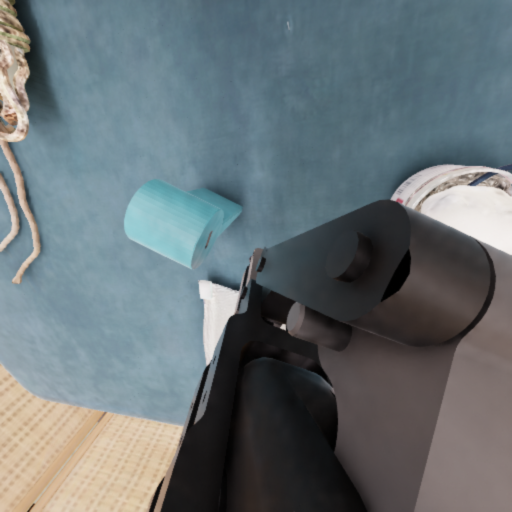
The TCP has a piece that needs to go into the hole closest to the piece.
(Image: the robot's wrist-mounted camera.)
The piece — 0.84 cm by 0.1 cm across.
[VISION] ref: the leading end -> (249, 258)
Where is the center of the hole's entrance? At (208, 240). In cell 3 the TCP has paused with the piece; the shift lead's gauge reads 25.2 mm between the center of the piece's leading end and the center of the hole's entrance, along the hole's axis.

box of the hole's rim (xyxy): [204, 230, 212, 249]
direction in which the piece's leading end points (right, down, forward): [-0.90, -0.43, 0.02]
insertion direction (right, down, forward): [-0.90, -0.44, 0.01]
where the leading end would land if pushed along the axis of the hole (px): (211, 239)

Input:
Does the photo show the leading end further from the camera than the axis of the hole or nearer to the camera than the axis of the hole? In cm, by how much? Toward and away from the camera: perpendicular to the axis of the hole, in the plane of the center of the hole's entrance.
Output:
Unclear from this view: probably between 0.1 cm nearer and 1.0 cm further. I'd look again from closer, or from another side.

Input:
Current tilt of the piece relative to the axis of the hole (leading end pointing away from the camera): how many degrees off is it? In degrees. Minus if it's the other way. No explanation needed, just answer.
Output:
1

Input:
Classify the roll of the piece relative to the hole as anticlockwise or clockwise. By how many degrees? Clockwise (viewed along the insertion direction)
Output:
Can't tell exactly from this view: somewhere between 1° anticlockwise and 34° anticlockwise. A closer look or another angle would help.

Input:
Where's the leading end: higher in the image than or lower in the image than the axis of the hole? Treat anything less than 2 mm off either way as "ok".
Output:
ok
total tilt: 1°
